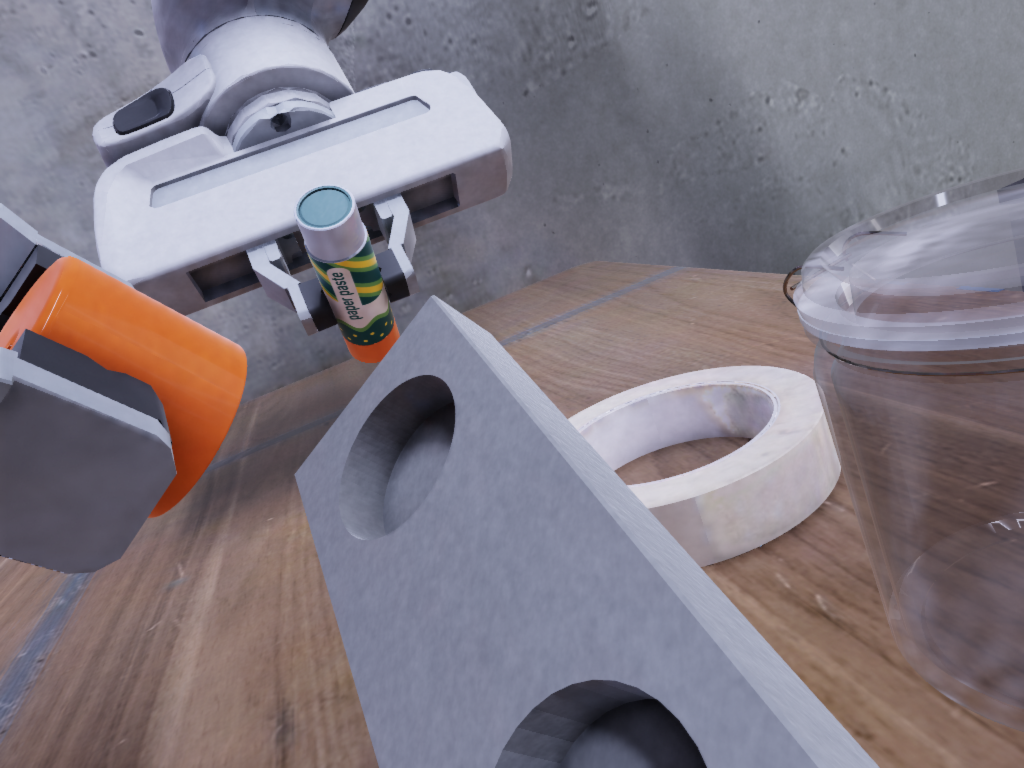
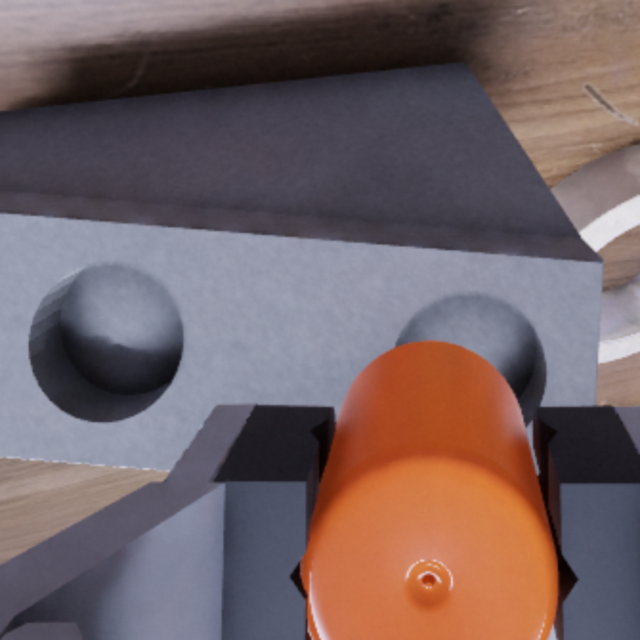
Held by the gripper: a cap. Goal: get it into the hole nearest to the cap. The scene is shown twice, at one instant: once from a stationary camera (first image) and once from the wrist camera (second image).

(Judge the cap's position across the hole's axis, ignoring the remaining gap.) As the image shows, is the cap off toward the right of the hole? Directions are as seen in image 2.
No
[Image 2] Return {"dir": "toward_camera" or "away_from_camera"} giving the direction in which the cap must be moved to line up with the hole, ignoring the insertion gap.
{"dir": "away_from_camera"}
